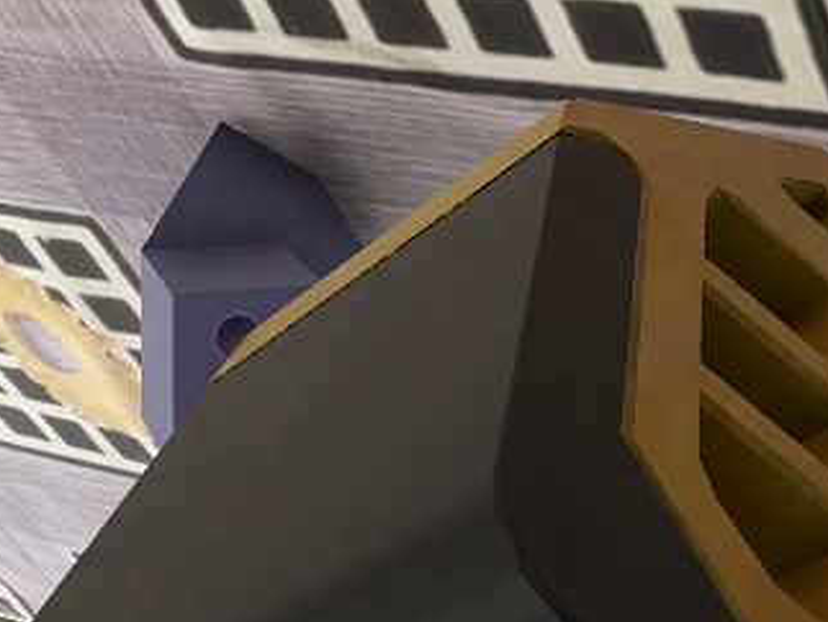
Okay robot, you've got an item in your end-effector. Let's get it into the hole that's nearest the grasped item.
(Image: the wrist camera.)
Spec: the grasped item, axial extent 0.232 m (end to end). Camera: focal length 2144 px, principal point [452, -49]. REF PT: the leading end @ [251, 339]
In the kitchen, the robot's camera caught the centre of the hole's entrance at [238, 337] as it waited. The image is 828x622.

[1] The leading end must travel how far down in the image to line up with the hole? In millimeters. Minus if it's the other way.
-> 3.9
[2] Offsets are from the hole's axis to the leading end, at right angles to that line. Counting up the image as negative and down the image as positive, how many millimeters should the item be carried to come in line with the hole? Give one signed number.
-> +3.9 mm
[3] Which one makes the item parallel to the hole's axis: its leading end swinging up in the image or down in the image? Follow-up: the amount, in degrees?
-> Can't tell exactly from this view: somewhere between 55° up and 6° up. I'd look again from closer, or from another side.
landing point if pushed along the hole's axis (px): [231, 314]
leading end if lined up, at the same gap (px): [258, 363]
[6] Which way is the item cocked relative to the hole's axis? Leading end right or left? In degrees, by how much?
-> Hard to tell from this view: probably between 46° left and 3° right. A closer look or another angle would help.
